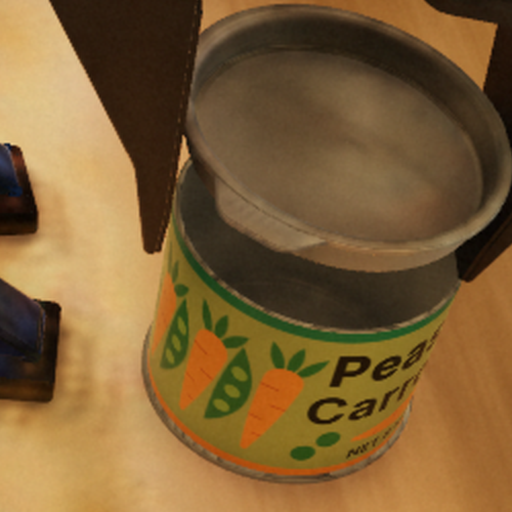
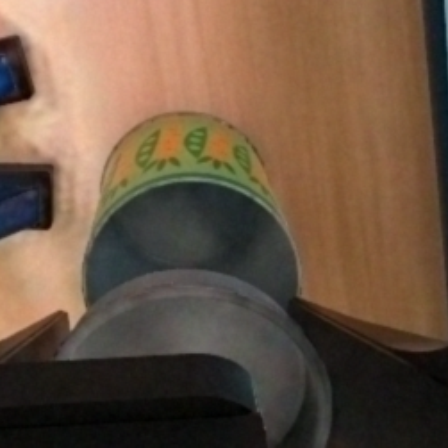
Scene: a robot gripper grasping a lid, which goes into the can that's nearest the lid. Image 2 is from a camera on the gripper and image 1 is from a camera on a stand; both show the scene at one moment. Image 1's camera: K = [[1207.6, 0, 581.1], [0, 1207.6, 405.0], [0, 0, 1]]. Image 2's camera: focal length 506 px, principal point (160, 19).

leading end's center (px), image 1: (341, 155)
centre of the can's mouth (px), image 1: (327, 220)
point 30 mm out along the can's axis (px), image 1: (358, 113)
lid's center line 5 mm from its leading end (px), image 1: (347, 137)
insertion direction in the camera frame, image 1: [-0.36, 0.60, 0.72]
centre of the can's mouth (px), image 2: (191, 281)
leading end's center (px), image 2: (184, 377)
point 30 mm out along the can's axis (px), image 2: (198, 367)
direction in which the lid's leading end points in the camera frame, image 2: [-0.01, -0.19, 0.98]
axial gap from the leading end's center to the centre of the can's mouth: 25.0 mm
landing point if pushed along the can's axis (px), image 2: (181, 304)
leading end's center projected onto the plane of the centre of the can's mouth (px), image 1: (315, 243)
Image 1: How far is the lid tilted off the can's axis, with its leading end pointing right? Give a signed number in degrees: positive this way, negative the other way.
-2
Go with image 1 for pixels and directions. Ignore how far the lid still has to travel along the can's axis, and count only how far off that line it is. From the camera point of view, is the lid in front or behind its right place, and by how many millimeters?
In front, 7.9 mm
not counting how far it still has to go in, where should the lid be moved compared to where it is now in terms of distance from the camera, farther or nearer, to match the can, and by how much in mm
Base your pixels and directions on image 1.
farther, 7.9 mm
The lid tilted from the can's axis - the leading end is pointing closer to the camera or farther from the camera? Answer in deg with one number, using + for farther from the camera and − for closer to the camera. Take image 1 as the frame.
2
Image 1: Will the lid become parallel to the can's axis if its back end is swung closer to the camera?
no
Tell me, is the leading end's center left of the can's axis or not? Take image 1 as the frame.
yes
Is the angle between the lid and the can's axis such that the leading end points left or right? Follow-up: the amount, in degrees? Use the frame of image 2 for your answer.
left, 1 degree
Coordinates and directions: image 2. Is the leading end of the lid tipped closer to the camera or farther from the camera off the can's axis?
closer
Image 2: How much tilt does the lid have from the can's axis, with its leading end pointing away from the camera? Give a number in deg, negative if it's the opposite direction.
-3
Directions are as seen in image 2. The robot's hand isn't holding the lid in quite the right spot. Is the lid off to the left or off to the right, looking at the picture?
It's off to the left.
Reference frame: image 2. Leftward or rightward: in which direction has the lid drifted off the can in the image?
Leftward
